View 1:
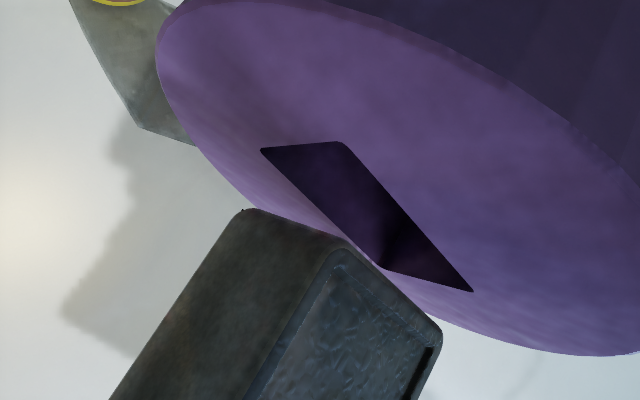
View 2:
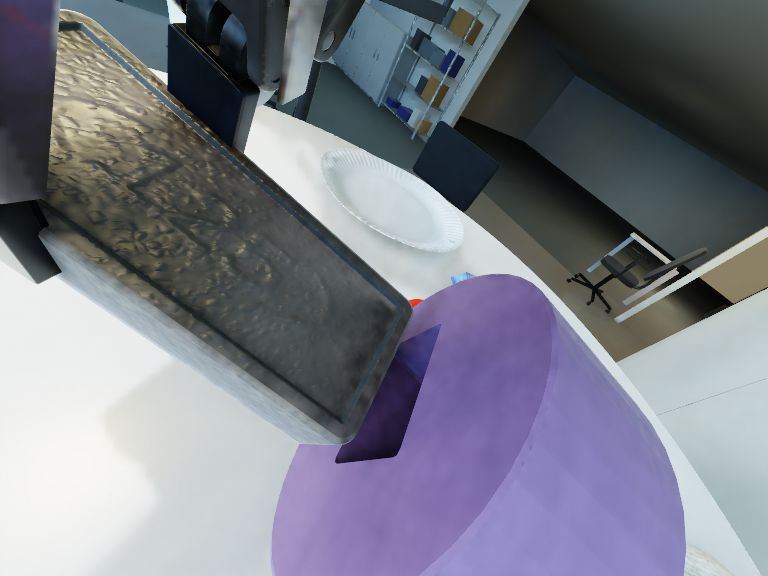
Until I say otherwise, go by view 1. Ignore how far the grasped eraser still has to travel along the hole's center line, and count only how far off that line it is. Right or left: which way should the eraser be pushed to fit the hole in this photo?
It should be pushed to the left.

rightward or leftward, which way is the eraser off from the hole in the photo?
rightward

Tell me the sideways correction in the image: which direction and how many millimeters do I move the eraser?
Left, 2.7 mm

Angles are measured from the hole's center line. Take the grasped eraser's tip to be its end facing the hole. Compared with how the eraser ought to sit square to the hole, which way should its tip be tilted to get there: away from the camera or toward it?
Away from the camera

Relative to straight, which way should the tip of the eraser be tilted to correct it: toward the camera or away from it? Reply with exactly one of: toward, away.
away

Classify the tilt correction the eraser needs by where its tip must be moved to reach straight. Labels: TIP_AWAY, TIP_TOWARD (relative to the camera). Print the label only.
TIP_AWAY

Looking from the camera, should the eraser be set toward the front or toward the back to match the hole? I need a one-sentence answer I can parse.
It should be set toward the front.
